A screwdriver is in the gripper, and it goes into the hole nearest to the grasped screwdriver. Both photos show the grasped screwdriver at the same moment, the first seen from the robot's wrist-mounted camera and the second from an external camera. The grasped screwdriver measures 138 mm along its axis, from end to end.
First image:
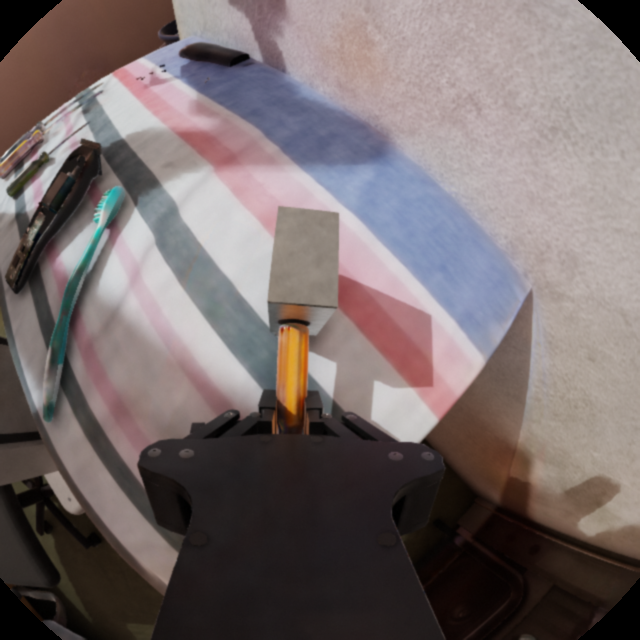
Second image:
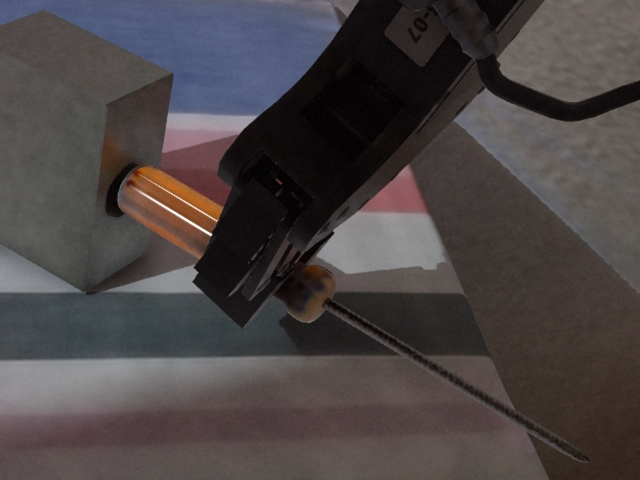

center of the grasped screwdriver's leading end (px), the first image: (294, 323)
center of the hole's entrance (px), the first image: (294, 323)
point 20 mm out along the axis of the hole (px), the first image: (291, 364)
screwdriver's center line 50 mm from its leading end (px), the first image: (290, 428)
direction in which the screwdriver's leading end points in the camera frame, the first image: [0.03, -0.99, 0.17]
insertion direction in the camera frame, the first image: [0.04, -0.97, 0.24]
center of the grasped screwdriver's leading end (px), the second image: (128, 183)
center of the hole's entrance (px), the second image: (125, 190)
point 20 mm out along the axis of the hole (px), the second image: (184, 222)
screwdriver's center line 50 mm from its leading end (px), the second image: (282, 276)
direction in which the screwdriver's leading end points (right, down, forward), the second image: [-0.83, -0.49, 0.28]
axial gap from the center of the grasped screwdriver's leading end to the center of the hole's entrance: 0.9 mm
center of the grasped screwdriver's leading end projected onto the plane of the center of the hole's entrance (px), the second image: (126, 181)
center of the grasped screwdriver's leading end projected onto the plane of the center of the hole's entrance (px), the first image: (294, 321)
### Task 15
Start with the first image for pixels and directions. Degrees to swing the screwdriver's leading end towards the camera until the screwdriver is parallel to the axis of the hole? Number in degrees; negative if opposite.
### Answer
-4
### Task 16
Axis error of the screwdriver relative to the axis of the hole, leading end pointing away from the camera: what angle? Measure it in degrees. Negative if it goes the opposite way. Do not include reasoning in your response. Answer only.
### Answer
-4
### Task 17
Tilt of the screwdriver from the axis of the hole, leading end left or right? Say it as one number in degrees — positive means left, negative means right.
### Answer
1
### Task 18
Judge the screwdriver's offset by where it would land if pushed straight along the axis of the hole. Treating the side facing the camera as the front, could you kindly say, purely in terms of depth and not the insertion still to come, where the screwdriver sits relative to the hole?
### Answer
In front of it
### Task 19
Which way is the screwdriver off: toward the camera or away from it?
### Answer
Toward the camera, 2.8 mm.
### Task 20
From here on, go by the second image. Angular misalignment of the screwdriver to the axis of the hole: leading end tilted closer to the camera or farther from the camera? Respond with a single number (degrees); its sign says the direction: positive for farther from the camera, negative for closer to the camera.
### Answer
-4
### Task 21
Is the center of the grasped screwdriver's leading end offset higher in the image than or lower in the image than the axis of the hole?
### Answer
higher
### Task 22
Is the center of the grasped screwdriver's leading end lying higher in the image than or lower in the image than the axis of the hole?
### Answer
higher
